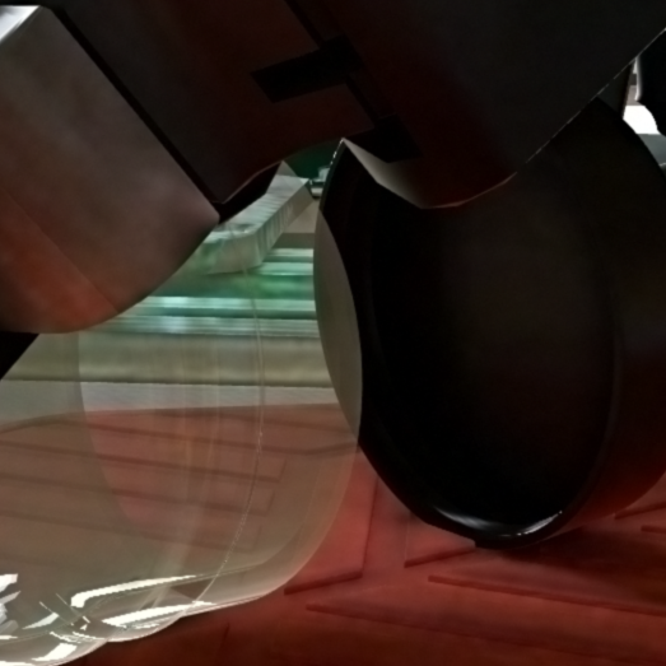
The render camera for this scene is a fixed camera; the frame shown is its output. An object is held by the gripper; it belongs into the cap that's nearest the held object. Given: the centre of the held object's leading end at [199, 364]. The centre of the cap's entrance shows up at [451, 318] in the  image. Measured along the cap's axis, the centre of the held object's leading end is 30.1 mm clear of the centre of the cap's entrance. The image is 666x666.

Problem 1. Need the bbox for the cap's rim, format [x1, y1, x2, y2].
[317, 88, 614, 539]
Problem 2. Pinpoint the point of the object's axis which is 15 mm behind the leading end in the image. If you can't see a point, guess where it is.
[52, 375]
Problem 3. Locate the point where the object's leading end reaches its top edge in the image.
[168, 126]
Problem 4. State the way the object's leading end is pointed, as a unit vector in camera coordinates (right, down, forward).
[0.62, -0.06, 0.78]
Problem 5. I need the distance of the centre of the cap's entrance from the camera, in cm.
16.6 cm
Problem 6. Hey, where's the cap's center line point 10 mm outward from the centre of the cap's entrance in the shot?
[375, 333]
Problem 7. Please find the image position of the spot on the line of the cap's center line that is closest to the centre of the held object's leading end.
[199, 369]
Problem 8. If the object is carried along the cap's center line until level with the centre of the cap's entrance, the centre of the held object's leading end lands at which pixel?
[451, 313]
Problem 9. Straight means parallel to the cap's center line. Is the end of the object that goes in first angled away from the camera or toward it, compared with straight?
away
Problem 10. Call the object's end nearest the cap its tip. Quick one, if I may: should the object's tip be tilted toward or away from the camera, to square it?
Toward
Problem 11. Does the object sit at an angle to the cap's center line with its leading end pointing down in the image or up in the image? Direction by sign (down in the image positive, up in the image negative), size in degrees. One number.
6
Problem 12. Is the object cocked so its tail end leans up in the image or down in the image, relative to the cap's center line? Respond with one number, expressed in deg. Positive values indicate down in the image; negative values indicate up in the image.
-6
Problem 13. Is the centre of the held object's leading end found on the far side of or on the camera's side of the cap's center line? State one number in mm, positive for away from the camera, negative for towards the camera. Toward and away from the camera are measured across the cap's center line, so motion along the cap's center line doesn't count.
-0.1
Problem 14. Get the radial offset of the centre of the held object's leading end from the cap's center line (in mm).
0.5 mm
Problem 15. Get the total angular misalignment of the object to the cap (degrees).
10 deg
